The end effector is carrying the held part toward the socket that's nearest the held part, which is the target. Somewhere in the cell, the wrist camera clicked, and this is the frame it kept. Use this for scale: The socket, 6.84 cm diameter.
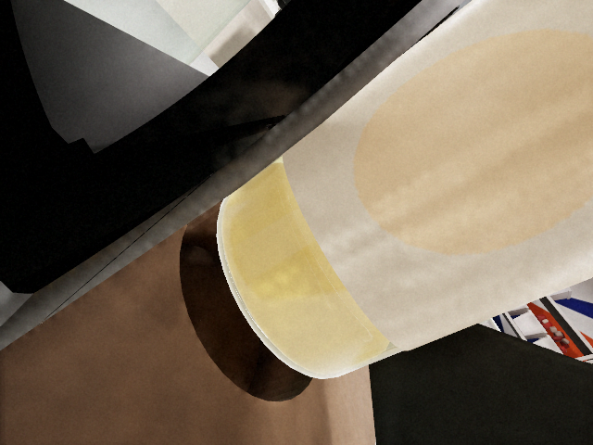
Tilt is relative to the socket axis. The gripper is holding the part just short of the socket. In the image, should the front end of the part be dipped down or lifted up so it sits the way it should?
up

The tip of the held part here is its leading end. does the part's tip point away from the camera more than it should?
no
